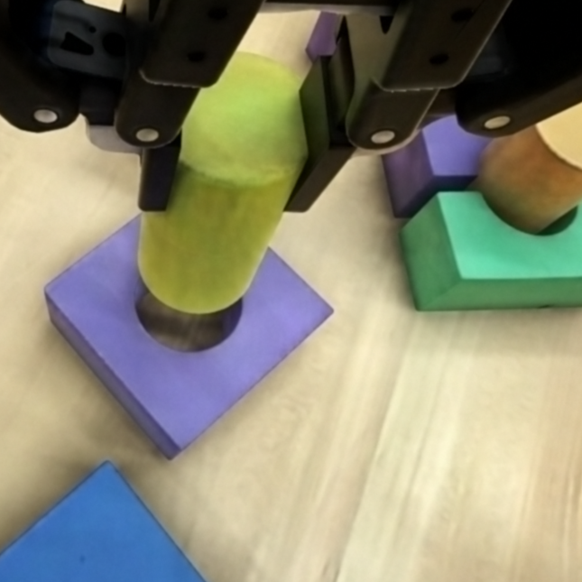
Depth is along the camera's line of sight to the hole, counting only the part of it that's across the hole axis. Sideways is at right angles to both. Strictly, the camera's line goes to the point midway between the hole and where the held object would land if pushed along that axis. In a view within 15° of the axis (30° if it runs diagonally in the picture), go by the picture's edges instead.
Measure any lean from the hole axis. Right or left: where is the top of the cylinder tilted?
left
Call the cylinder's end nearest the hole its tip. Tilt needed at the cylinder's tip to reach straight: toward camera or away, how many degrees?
Away, 2.6°
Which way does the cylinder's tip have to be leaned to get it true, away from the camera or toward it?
Away
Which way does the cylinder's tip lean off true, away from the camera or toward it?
Toward
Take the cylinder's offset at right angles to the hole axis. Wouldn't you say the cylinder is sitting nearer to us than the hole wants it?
No
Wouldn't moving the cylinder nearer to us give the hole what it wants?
Yes
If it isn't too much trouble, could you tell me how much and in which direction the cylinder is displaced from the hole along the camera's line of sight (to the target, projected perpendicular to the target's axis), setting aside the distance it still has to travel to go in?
4.1 mm away from the camera
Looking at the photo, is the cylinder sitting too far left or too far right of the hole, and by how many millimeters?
Too far left, 2.1 mm
